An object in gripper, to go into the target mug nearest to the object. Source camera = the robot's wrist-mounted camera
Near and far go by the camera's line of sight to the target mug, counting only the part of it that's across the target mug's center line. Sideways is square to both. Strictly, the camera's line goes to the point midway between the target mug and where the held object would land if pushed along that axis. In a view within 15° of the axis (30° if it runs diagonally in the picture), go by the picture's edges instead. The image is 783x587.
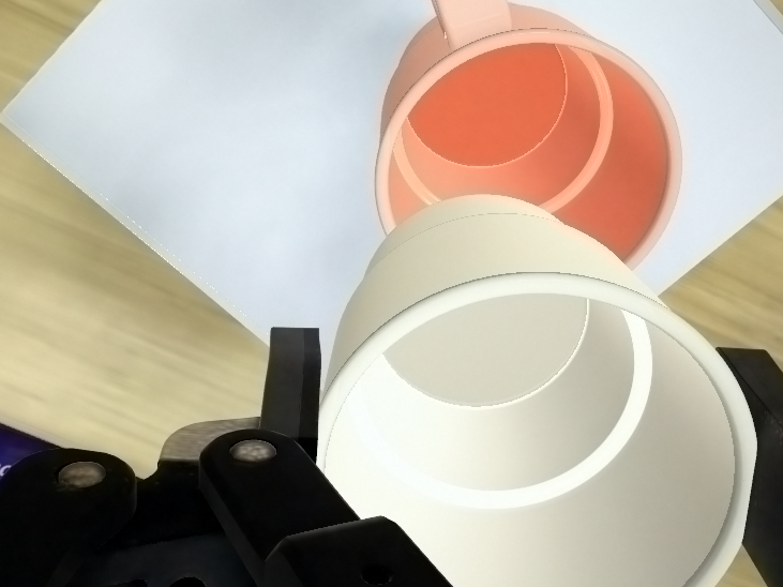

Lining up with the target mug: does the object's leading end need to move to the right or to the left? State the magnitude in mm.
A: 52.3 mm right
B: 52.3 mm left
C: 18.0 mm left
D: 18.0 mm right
D

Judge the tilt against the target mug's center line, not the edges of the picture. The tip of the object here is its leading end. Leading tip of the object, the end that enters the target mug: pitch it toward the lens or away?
Toward the lens

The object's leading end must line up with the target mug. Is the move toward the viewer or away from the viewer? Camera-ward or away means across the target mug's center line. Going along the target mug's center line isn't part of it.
Toward

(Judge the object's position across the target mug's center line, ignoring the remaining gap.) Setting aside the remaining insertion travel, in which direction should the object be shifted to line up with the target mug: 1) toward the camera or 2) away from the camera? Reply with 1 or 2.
1
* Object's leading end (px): (477, 305)
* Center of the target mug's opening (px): (528, 181)
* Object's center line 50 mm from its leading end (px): (513, 430)
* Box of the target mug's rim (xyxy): [387, 43, 668, 305]
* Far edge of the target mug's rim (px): (569, 298)
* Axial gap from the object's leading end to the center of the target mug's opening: 14.9 mm
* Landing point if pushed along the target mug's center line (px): (468, 272)
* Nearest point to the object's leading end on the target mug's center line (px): (542, 210)
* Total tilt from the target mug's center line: 6°
